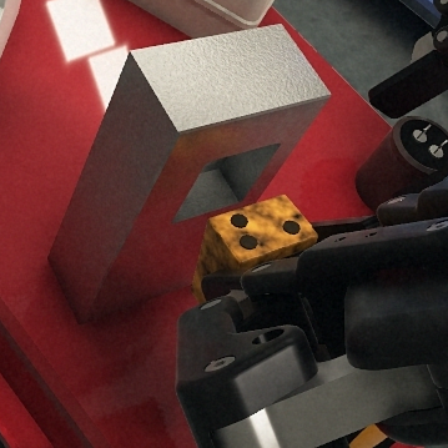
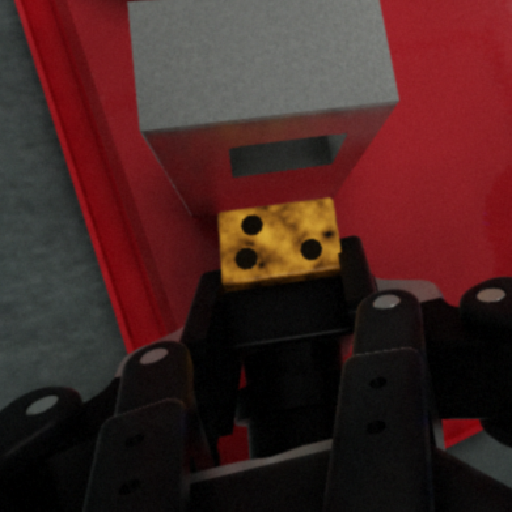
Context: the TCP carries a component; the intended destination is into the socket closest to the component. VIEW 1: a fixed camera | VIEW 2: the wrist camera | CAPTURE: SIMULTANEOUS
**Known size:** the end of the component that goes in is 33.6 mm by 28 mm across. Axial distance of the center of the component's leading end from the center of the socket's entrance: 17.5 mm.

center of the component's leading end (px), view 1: (236, 242)
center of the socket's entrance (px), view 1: (225, 183)
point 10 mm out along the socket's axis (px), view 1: (241, 209)
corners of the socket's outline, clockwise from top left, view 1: (206, 162), (283, 141), (242, 201), (170, 224)
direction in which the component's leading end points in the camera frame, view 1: [-0.50, -0.63, 0.59]
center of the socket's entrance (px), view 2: (285, 156)
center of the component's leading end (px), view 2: (278, 227)
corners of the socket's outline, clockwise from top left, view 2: (228, 147), (348, 132), (331, 164), (232, 177)
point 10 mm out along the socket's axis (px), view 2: (291, 193)
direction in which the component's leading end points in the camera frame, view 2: [-0.17, -0.87, 0.47]
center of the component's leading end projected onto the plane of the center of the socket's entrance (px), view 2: (269, 163)
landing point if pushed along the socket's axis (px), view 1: (208, 196)

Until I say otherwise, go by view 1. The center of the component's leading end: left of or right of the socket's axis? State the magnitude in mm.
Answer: left, 6.5 mm

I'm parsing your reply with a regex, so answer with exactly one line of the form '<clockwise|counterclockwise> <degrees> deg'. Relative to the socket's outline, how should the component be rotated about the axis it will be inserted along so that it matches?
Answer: clockwise 3.3 deg

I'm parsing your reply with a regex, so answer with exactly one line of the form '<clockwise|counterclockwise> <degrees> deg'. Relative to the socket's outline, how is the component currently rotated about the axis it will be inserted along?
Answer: counterclockwise 3.3 deg

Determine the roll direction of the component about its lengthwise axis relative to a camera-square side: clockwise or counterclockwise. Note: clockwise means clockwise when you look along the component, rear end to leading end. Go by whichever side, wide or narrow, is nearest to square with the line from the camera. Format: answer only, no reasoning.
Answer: clockwise

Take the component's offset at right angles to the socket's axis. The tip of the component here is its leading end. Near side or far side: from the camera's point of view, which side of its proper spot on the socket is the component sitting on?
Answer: Far side

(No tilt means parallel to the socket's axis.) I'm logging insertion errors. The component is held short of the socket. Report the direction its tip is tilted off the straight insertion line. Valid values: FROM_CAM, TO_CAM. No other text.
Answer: FROM_CAM

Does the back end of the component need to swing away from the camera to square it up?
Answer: Yes
